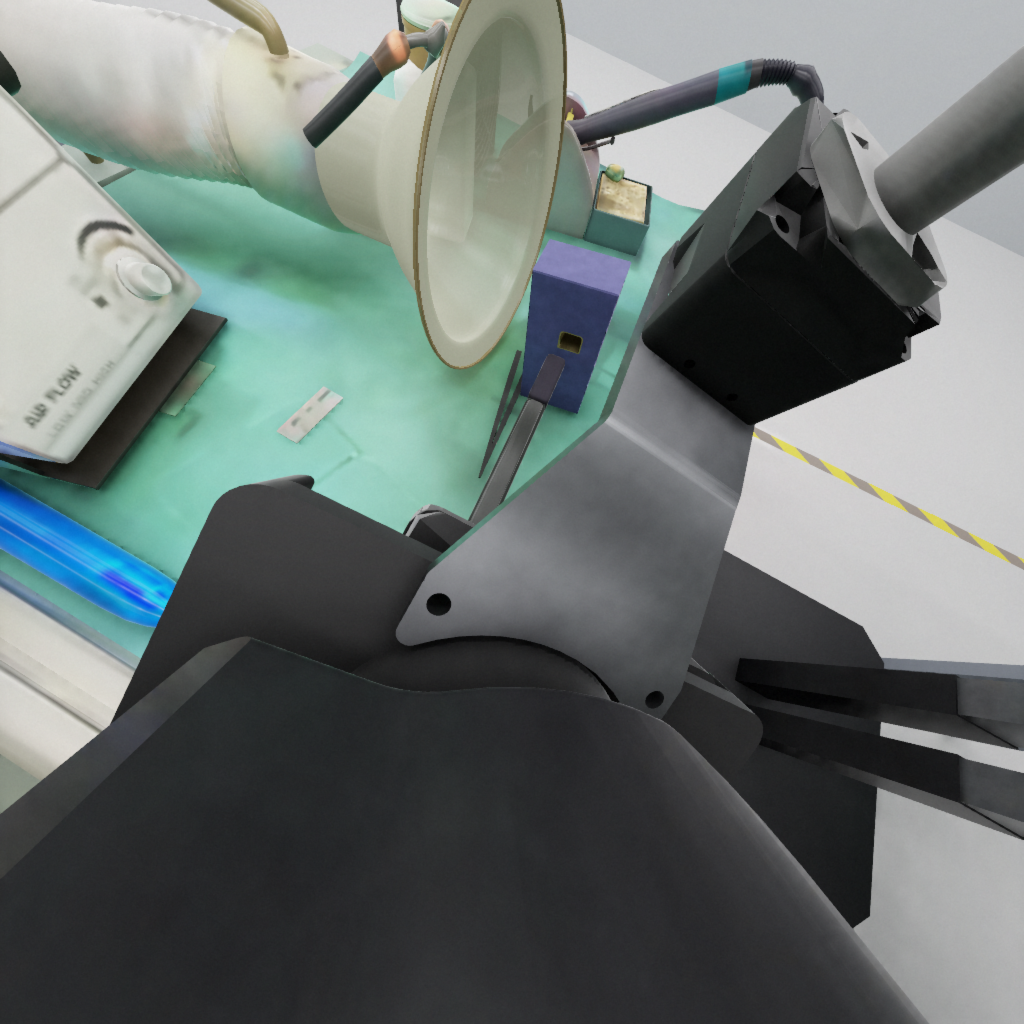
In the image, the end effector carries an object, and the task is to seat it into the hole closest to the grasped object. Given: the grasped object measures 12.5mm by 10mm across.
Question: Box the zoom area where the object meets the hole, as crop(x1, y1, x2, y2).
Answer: crop(470, 300, 610, 440)
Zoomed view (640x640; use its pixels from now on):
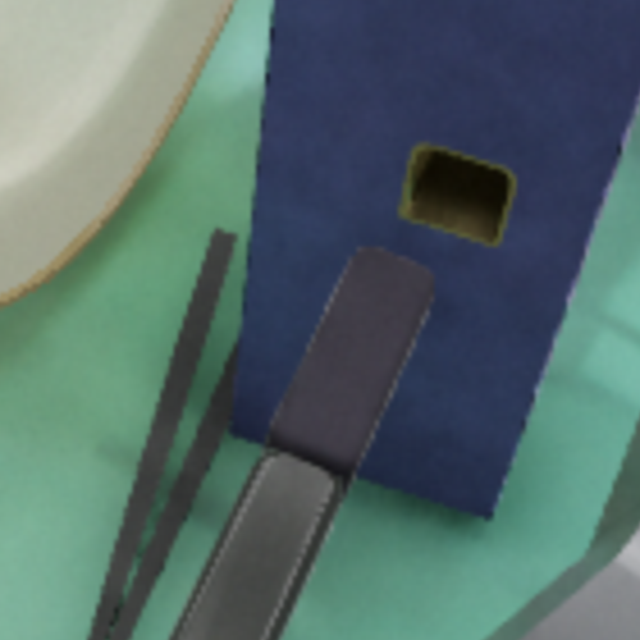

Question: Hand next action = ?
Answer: Twist the object 7° counterclockwise, as seen from its tail end. Move the object 3.5 mm right and 3.8 mm farther from the camera. Then push it straight in.

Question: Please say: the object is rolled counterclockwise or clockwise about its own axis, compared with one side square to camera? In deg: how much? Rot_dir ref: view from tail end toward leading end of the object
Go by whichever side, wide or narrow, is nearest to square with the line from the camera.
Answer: 4° counterclockwise

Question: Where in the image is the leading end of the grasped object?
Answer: (393, 278)

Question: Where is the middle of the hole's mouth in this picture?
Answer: (457, 194)

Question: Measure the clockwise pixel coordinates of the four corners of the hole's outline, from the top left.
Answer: (418, 144), (514, 174), (494, 242), (403, 214)

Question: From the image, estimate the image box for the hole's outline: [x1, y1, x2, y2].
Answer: [403, 144, 514, 242]

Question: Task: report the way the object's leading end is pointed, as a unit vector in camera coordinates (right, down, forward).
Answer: [0.37, -0.85, 0.38]

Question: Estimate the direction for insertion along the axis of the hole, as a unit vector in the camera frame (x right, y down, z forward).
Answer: [0.35, -0.86, 0.37]

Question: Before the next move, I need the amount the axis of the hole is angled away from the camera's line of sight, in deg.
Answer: 40

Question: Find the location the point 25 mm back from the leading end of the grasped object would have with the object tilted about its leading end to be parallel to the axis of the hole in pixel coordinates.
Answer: (336, 408)

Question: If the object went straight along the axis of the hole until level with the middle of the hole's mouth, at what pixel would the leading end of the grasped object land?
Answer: (444, 163)

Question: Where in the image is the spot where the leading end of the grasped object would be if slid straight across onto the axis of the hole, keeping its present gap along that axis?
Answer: (407, 309)
